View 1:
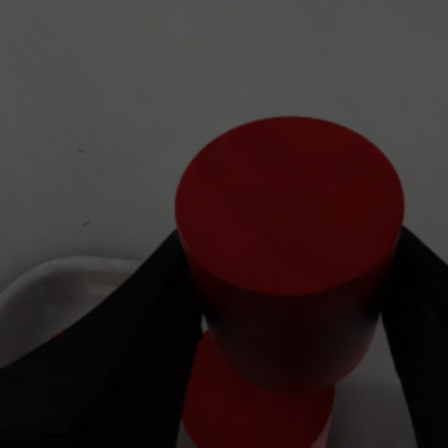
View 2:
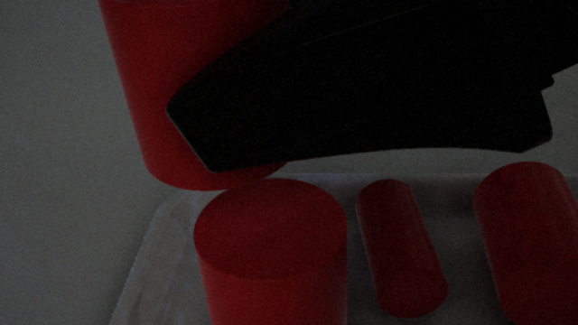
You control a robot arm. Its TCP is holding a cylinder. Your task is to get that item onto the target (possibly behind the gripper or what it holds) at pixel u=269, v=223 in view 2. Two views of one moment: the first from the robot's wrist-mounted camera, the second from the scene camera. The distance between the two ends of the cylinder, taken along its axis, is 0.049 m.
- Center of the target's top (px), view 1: (256, 381)
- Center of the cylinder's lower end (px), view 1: (292, 308)
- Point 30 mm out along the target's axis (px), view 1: (248, 340)
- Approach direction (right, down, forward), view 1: [0.00, 0.65, 0.76]
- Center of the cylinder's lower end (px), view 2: (222, 142)
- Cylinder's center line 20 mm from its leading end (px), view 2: (210, 80)
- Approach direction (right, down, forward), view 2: [0.06, 0.81, 0.58]
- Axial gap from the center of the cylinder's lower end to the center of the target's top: 22.5 mm
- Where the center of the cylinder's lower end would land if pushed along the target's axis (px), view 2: (231, 203)
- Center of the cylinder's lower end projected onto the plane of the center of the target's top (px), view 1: (293, 340)
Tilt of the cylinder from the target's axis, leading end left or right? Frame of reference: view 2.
Right
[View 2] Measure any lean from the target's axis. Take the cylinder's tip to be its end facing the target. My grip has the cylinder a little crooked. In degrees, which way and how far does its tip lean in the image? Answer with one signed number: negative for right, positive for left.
-1.7°
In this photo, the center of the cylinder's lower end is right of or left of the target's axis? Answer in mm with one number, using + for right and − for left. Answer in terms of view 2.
-10.6
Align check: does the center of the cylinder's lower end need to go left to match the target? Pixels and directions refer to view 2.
No
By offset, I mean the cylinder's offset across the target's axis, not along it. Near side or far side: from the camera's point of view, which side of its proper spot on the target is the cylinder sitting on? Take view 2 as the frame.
Far side
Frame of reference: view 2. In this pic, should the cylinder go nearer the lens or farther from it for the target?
Nearer
